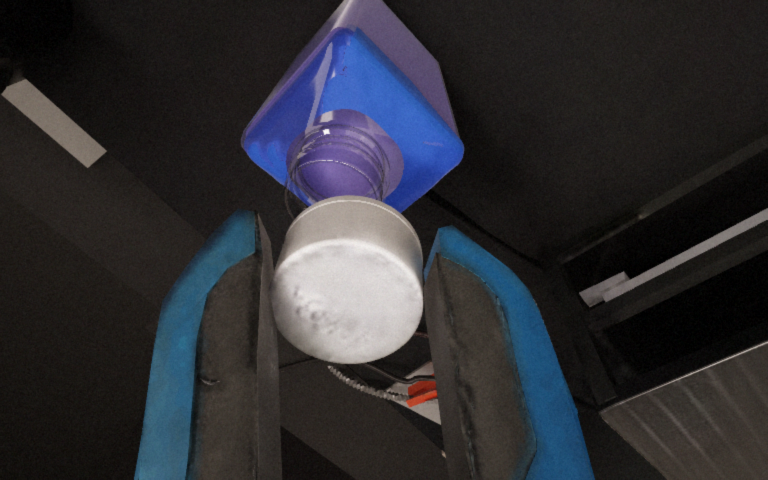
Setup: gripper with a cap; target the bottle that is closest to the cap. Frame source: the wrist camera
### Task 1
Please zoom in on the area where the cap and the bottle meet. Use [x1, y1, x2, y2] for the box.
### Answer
[250, 80, 510, 340]
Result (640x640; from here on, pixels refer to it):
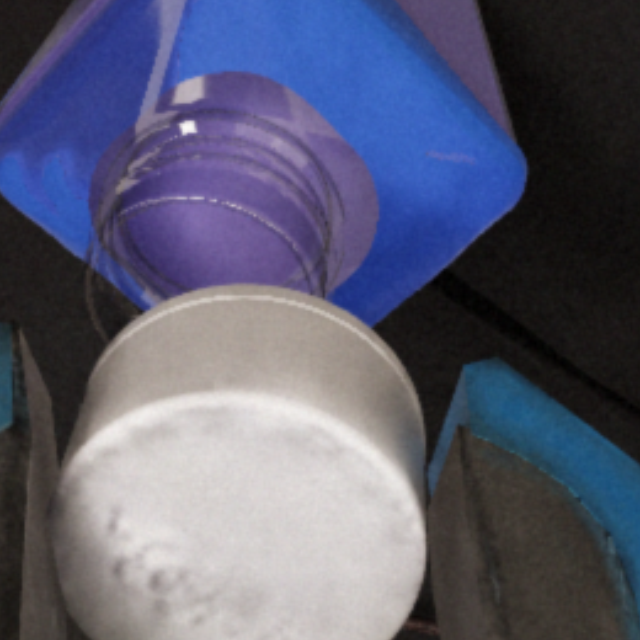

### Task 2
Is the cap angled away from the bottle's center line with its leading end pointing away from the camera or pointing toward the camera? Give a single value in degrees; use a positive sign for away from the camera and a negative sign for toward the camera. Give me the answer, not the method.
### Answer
+5

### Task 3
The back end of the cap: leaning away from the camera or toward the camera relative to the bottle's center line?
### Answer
toward

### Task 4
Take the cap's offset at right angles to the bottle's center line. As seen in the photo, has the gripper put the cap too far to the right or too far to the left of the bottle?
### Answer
It has put it too far to the right.

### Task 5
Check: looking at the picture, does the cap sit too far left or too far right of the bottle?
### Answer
Too far right

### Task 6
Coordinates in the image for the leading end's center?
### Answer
x=252, y=440

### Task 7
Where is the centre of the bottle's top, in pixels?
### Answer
x=201, y=303

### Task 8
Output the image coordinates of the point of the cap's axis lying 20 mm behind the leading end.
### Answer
x=236, y=542

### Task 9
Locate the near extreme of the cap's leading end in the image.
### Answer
x=283, y=286

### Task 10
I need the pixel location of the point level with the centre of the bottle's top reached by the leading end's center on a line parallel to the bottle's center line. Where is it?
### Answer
x=268, y=313

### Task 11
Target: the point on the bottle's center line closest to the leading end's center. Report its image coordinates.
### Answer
x=173, y=429
